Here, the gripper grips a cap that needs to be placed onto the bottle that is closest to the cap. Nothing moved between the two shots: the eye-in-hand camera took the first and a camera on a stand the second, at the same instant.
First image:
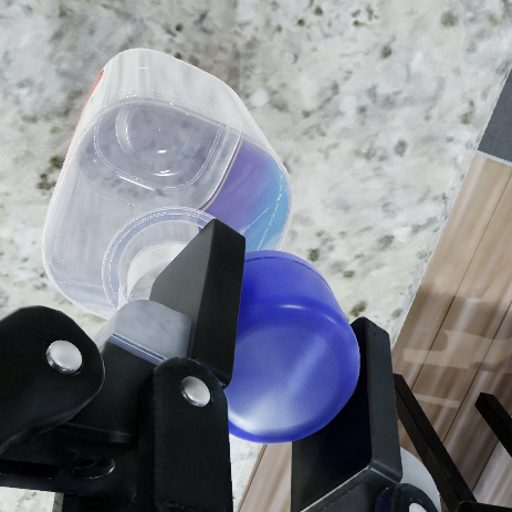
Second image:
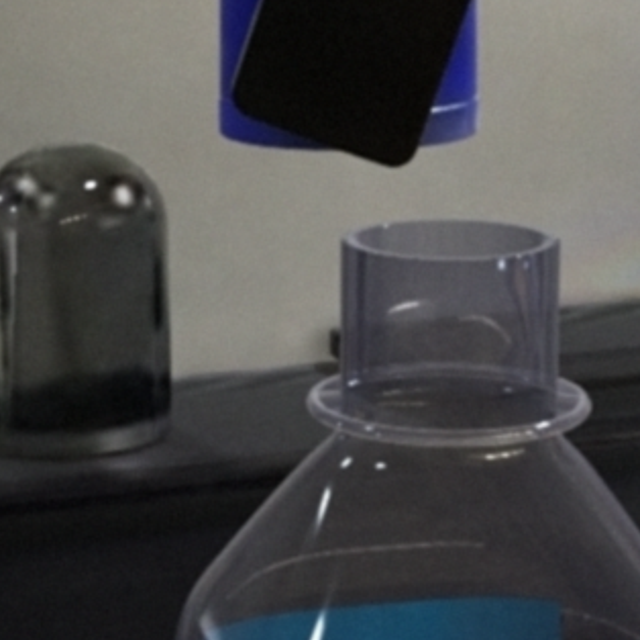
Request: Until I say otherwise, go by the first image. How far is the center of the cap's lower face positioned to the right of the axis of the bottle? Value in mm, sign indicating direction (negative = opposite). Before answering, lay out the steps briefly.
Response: Leading end at (261, 319), bottle at (179, 309)
Gap along the axis ≈ 10.7 mm
Pushed straight on, it lands at (254, 297)
Its miss has a component of 76.1 px right
Scale that way ≈ 4.72 px/mm
Offset = 76.1 / 4.72 = 16.1 mm
So: +16.1

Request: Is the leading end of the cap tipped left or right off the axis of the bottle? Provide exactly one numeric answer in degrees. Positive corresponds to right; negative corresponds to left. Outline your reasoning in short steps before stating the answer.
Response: Leading end at (261, 319)
20 mm back along its center line: (278, 369)
If it were straight, that would be at (277, 369)
The difference has a component of 1.0 px right
At about 5.59 px/mm, that's 1.0 / 5.59 = 0.2 mm
Its tail end leans asin(0.2 / 20) = 1° that way, so its leading end points left
So: -1
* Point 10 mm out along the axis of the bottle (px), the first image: (181, 330)
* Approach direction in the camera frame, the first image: [-0.20, -0.35, 0.91]
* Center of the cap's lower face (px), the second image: (348, 131)
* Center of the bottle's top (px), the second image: (449, 238)
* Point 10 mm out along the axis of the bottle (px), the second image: (450, 152)
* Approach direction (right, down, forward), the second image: [0.01, 0.98, 0.21]
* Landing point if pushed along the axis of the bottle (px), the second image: (348, 220)
